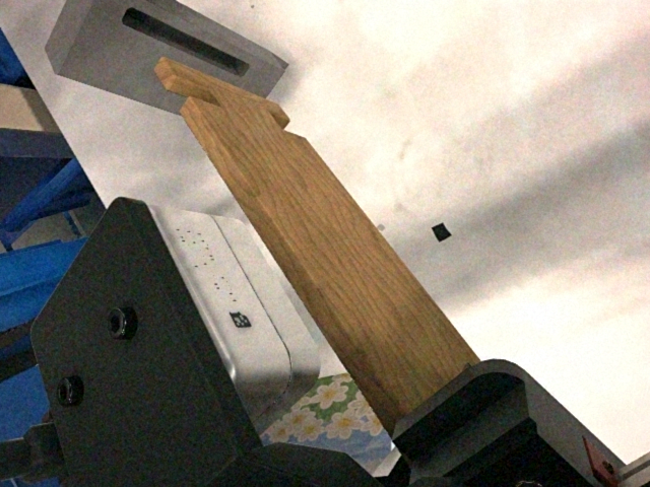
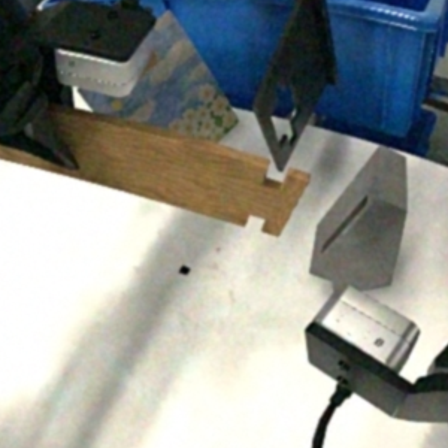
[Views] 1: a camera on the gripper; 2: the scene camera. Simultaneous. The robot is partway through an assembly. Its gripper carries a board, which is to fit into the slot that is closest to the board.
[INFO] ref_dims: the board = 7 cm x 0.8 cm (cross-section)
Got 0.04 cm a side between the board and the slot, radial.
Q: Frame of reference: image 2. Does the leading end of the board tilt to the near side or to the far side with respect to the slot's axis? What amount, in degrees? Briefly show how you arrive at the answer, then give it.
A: If it were straight, the board would be seen about 79° from end-on
It's seen about 82° from end-on
Its rear end leans 82 - 79 = 3° to the far side, so its leading end points to the near side
Answer: 3° to the near side

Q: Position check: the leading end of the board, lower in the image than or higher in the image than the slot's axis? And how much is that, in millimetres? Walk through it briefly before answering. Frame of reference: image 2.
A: Leading end at [293, 208], slot at [342, 226]
Gap along the axis ≈ 37.3 mm
Pushed straight in, it lands at [343, 227]
Its miss has a component of 0.7 px toward the bottom of the picture
Scale that way ≈ 1.44 px/mm
Offset = 0.7 / 1.44 = 0.5 mm
Answer: 0.5 mm lower

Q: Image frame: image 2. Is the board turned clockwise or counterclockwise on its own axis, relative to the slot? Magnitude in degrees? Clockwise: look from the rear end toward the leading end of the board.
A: 1° clockwise

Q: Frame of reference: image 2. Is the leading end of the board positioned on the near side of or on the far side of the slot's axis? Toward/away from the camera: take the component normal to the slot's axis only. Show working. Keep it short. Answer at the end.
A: Image 2: leading end at [293, 208], slot at [342, 226]
Image 1: leading end at [222, 88], slot at [192, 46]
Let g be the gap along the axis, d the offset away from image 2's camera, and s the offset downward in image 2
s ≈ 0.5 mm
In image 2 it looks 35.0 mm out along the axis: 0.95 g + 0.31 d = 35.0
In image 1 it looks 21.0 mm out along the axis: 0.6 g + 0.79 d + 0.15 s = 21.0
Solving: g = 37.5 mm, d = -2.0 mm
Answer: Near side

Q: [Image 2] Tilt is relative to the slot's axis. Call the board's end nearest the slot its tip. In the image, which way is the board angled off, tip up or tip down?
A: Tip up
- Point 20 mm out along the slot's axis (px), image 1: [207, 69]
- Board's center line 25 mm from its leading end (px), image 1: [248, 124]
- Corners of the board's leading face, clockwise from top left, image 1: [160, 53], [278, 103], [269, 115], [150, 70]
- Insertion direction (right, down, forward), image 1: [-0.49, -0.74, 0.47]
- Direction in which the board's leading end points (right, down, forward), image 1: [-0.53, -0.74, 0.42]
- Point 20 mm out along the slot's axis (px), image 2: [316, 216]
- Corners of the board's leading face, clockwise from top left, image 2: [311, 172], [309, 182], [278, 238], [280, 229]
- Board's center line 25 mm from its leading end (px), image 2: [258, 197]
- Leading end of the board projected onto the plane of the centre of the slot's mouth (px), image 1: [192, 42]
